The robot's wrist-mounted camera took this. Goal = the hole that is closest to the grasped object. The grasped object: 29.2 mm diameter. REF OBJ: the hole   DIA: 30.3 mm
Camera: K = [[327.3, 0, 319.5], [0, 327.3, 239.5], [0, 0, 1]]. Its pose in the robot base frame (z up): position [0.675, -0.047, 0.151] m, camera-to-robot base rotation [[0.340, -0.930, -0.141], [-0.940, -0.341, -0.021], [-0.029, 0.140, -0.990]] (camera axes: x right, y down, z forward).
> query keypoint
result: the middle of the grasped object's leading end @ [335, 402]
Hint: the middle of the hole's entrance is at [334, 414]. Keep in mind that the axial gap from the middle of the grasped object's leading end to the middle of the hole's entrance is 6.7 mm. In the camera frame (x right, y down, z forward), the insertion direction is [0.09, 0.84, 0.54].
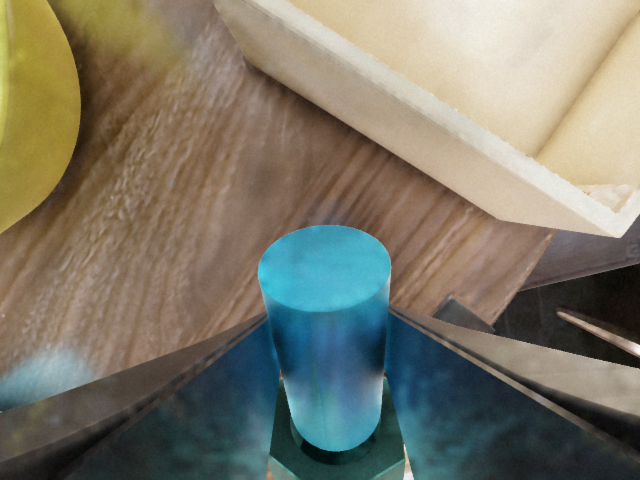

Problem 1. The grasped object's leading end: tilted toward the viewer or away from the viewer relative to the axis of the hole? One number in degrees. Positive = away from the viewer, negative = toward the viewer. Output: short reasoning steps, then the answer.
Leading end at [335, 402]
50 mm back along its center line: [326, 291]
If it were straight, that would be at [323, 285]
The difference has a component of 6.5 px toward the viewer
At about 2.76 px/mm, that's 6.5 / 2.76 = 2.4 mm
Its rear end leans asin(2.4 / 50) = 3° that way, so its leading end points away from the viewer
Answer: 3
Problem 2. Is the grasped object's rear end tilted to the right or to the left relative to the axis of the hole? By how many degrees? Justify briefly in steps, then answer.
Leading end at [335, 402]
50 mm back along its center line: [326, 291]
If it were straight, that would be at [323, 285]
The difference has a component of 2.4 px to the right
At about 4.16 px/mm, that's 2.4 / 4.16 = 0.6 mm
Its rear end leans asin(0.6 / 50) = 1° that way, so its leading end points to the left
Answer: Right, 1 deg
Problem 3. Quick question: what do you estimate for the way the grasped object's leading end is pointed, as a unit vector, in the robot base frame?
[-0.81, -0.36, -0.46]
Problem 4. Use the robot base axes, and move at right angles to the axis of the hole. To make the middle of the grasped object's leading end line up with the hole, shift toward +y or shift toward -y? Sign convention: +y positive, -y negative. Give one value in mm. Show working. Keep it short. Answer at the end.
Move to the right ≈ -0.6 mm, along [0.44, -0.90, -0.05]
Move away from the viewer ≈ -0.1 mm, along [0.36, 0.23, -0.91]
y: -0.6 × -0.9 + -0.1 × 0.23 = 0.5 mm
Answer: 0.5
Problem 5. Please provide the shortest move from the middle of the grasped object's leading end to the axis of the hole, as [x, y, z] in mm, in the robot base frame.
[-0.3, 0.5, 0.2]
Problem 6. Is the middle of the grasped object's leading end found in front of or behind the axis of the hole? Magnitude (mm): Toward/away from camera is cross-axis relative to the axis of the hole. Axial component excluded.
Behind, 0.1 mm
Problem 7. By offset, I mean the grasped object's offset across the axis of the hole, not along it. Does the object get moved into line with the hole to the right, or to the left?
left
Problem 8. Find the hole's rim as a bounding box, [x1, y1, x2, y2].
[290, 374, 380, 465]
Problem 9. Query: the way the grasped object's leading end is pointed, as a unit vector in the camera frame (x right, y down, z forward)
[0.07, 0.81, 0.58]
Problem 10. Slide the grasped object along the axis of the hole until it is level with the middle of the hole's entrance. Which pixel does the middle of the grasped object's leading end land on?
[336, 414]
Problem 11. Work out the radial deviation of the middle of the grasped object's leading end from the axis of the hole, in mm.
0.7 mm
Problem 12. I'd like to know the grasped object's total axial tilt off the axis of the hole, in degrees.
3 deg
